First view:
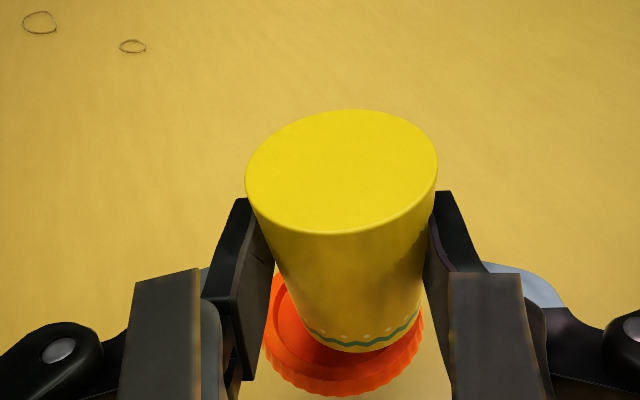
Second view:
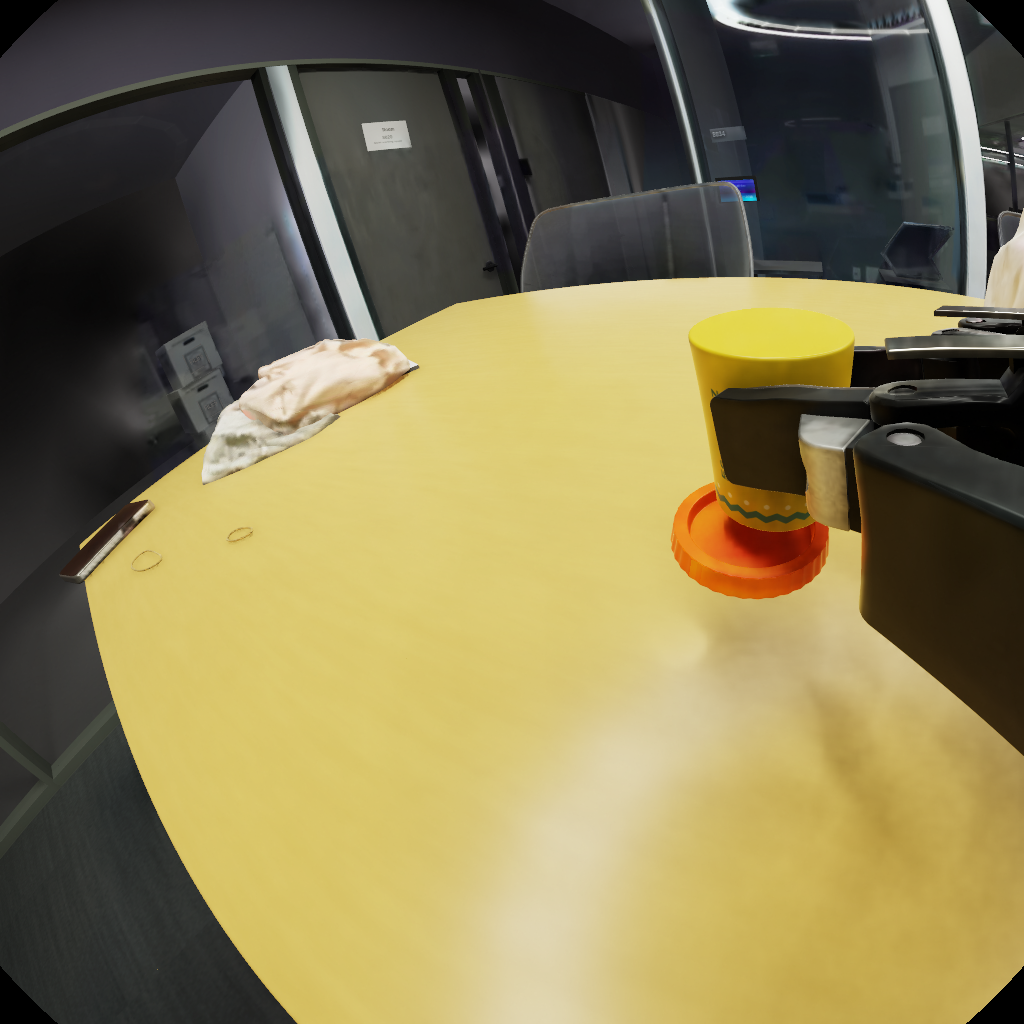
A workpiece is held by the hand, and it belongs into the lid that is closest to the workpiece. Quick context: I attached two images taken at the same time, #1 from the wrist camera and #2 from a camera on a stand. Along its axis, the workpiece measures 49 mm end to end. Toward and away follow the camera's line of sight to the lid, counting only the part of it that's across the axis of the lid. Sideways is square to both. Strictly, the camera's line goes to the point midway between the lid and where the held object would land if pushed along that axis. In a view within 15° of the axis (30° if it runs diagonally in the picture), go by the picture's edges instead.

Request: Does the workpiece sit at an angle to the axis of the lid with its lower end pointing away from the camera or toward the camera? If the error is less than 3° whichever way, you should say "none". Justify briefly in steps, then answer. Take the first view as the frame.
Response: Lower end at (358,298)
30 mm back along its center line: (347,223)
If it were straight, that would be at (351,224)
The difference has a component of 1.1 px away from the camera
At about 3.0 px/mm, that's 1.1 / 3.0 = 0.4 mm
Its back end leans asin(0.4 / 30) = 1° that way, so its lower end points toward the camera
Answer: none

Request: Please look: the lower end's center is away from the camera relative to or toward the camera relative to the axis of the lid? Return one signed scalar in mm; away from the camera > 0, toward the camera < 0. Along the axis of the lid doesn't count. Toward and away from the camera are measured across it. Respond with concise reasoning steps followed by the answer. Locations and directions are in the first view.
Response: The first view: lower end at (358,298), lid at (338,305)
The second view: lower end at (772,493), lid at (751,520)
Let g be the gap along the axis, d the offset away from the first view's camera, and s the offset to the right in the first view
s ≈ 6.0 mm
In the first view it looks 1.2 mm out along the axis: 0.58 g + 0.82 d - 0.03 s = 1.2
In the second view it looks 6.0 mm across the axis (right is positive): -0.89 d + 0.45 s = 6.0
Solving: g = 7.6 mm, d = -3.7 mm
Answer: -3.7

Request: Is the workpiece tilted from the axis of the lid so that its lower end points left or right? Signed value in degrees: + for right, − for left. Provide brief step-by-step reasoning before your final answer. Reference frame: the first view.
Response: Lower end at (358,298)
30 mm back along its center line: (347,223)
If it were straight, that would be at (351,224)
The difference has a component of 3.4 px left
At about 4.16 px/mm, that's 3.4 / 4.16 = 0.8 mm
Its back end leans asin(0.8 / 30) = 2° that way, so its lower end points right
Answer: +2
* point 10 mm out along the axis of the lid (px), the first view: (335,284)
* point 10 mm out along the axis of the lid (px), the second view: (753,493)
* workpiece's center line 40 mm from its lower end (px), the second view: (773,362)
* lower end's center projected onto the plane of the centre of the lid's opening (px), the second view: (771,514)
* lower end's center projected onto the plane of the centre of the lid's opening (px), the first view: (359,313)

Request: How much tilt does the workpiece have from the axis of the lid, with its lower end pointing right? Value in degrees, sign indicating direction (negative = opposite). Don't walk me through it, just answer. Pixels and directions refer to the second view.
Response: +1

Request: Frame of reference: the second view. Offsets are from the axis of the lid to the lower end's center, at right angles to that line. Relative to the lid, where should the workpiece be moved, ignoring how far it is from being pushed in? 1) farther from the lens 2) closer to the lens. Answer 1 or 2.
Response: 2

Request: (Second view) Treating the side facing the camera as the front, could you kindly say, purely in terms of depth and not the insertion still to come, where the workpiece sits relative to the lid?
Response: Behind it
